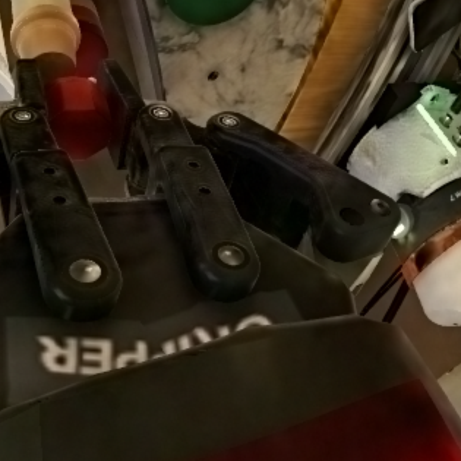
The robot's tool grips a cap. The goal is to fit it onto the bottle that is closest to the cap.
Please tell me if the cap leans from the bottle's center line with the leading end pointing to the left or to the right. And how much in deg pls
Left, 1°
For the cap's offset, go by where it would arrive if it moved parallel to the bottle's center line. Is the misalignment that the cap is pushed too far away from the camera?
Yes
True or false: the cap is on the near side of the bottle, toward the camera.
False
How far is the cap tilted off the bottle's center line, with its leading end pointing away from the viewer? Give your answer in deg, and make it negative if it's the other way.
1
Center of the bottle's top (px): (50, 72)
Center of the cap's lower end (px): (68, 104)
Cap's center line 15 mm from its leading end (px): (75, 137)
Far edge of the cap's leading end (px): (72, 128)
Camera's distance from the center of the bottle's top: 16.8 cm
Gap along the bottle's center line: 12.5 mm
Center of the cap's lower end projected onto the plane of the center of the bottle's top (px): (64, 78)
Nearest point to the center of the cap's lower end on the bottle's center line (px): (54, 97)
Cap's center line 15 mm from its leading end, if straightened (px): (74, 137)
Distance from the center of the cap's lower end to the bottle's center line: 6.0 mm
